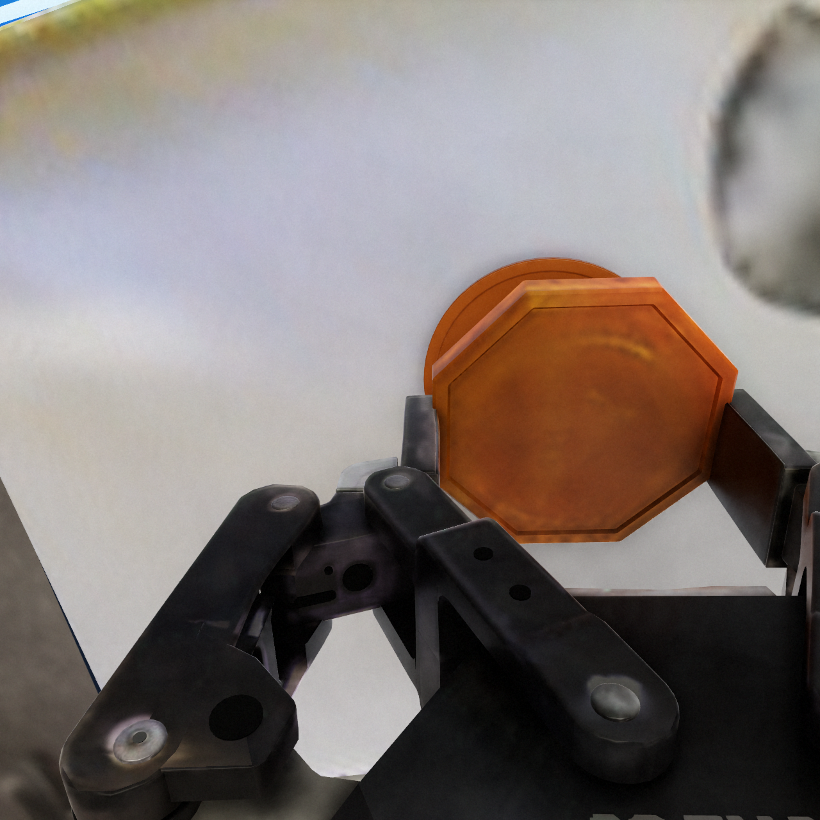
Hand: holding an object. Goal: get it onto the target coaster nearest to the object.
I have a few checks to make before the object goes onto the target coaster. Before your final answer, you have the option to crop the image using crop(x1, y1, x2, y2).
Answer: crop(290, 150, 770, 630)
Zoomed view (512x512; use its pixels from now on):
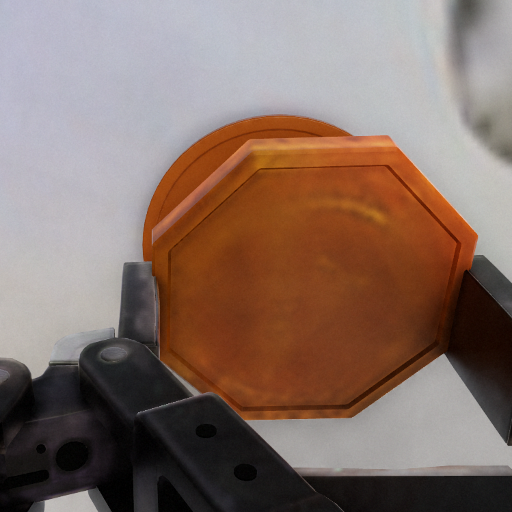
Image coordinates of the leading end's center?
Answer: (301, 280)
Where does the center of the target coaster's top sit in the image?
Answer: (273, 250)
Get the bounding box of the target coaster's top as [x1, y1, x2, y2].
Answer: [141, 117, 411, 368]
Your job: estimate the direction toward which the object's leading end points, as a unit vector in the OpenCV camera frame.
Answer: [0.02, -0.51, 0.86]
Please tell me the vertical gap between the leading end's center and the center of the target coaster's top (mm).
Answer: 33.2 mm
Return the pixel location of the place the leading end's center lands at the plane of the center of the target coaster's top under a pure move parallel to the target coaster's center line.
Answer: (293, 235)
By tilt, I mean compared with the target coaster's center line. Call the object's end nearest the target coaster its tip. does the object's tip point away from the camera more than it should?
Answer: no
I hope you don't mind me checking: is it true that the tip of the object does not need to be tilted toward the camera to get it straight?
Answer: Yes
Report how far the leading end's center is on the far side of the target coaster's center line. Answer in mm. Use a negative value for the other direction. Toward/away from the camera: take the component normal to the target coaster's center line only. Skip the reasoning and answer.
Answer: -3.1
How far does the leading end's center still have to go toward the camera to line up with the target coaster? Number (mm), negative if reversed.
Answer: -3.1
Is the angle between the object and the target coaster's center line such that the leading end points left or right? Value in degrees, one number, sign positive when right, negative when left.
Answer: -4
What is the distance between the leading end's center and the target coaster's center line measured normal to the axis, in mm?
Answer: 6.0 mm
